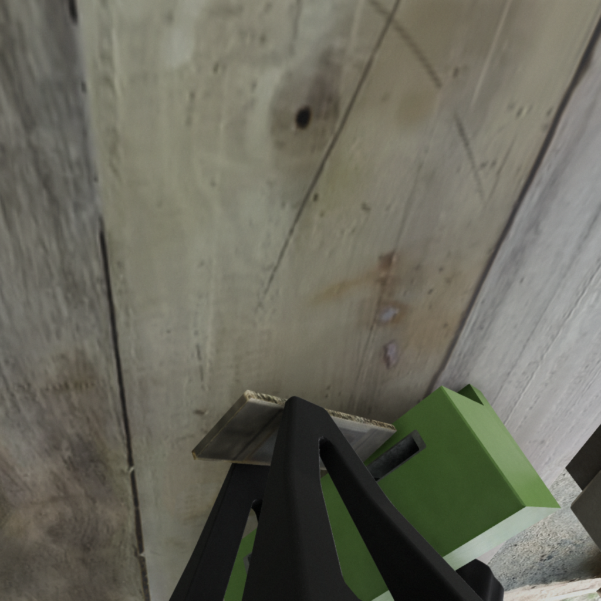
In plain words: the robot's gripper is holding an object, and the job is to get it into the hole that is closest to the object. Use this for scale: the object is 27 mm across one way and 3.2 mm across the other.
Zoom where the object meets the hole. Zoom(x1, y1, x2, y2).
zoom(190, 261, 530, 601)
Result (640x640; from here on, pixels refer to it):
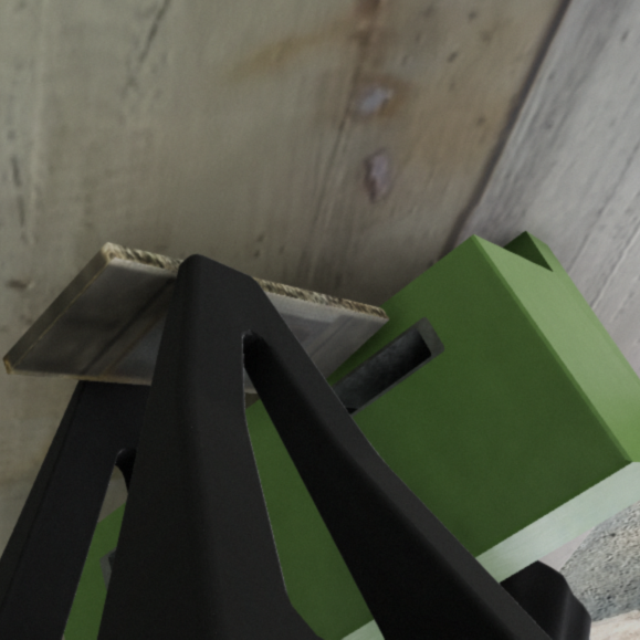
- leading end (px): [343, 353]
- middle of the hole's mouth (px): [370, 380]
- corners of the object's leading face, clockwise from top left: [299, 385], [382, 307], [390, 319], [306, 398]
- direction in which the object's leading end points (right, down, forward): [0.64, 0.32, 0.70]
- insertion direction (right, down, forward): [0.65, 0.34, 0.68]
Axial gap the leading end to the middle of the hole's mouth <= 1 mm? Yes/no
no
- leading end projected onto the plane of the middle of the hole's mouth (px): [354, 355]
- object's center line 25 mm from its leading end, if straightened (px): [276, 340]
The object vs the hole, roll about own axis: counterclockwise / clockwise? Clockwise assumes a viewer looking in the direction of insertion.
counterclockwise
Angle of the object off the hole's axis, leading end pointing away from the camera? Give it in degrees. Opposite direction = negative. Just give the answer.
1
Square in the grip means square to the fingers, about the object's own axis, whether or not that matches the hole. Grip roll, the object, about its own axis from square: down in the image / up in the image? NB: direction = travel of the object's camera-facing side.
up
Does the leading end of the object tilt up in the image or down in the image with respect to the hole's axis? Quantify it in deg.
1° up
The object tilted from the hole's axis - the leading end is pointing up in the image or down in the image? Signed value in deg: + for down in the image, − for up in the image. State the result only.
-1
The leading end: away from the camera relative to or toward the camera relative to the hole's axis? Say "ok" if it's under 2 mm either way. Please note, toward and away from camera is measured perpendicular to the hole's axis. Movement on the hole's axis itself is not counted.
away
